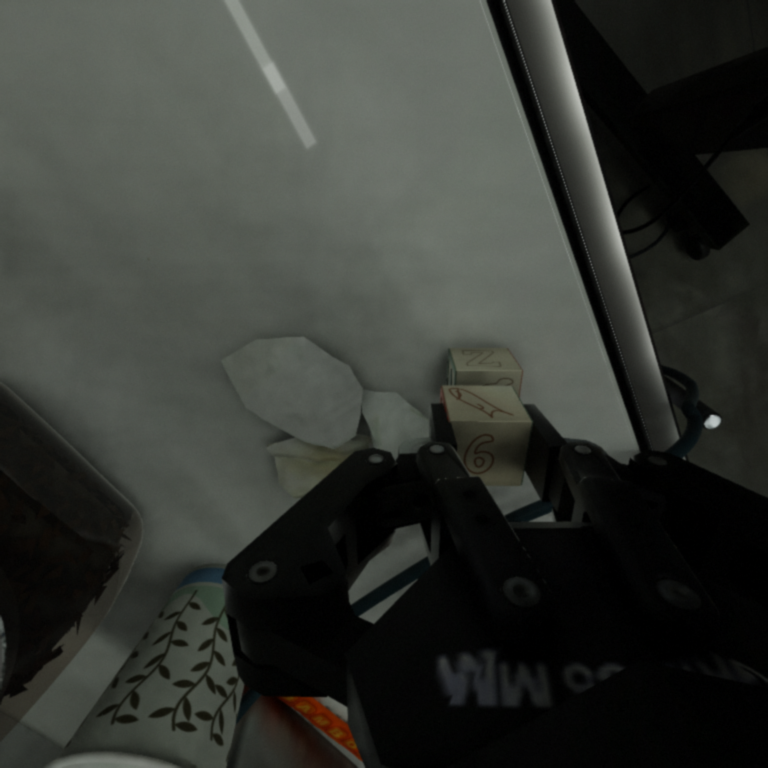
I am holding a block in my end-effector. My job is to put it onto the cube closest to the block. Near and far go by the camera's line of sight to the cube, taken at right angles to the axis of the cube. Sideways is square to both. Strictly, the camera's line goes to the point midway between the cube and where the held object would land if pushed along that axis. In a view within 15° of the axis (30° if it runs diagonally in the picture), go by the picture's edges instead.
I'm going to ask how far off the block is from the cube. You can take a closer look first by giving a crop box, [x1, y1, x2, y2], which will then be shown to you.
[390, 290, 580, 480]
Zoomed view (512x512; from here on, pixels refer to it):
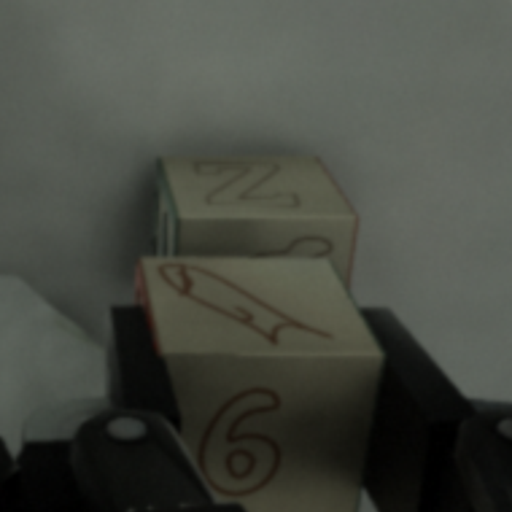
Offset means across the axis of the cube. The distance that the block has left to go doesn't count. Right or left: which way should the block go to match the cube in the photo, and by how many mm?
Right, 7.7 mm
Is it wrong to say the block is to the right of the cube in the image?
Yes
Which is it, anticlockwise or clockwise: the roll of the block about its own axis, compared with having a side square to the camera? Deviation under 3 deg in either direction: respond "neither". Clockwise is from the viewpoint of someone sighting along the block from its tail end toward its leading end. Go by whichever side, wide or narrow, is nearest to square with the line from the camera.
Clockwise
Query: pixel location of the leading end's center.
[225, 337]
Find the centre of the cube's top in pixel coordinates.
[259, 295]
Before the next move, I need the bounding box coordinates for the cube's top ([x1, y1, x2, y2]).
[165, 216, 361, 369]
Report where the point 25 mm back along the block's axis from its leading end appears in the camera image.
[254, 426]
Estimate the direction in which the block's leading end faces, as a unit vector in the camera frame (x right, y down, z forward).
[0.03, -0.44, 0.90]
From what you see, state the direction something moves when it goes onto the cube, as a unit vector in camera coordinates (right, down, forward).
[0.03, -0.43, 0.90]
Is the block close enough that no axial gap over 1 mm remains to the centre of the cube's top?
No
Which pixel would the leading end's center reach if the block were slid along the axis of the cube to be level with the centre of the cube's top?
[213, 301]
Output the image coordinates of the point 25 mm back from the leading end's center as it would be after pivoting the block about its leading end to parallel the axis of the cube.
[253, 425]
